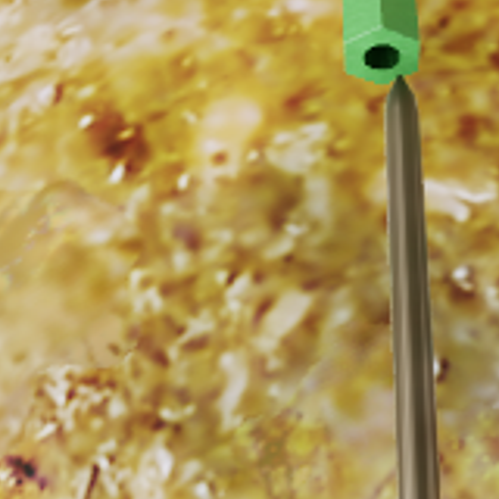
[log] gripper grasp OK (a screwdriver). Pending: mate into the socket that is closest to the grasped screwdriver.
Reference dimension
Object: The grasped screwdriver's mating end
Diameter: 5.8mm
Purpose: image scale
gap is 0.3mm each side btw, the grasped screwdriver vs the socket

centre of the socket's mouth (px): (381, 57)
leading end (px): (399, 76)
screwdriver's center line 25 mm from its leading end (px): (404, 168)
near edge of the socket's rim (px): (380, 44)
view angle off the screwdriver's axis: 40°
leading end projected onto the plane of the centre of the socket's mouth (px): (399, 72)
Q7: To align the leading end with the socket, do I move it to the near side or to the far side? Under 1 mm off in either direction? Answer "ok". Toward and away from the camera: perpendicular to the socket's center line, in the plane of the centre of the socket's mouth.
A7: near side
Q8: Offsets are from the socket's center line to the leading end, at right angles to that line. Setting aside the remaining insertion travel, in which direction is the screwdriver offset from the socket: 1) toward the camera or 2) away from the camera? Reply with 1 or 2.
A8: 2
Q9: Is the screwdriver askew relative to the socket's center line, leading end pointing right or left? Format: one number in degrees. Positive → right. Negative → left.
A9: 1
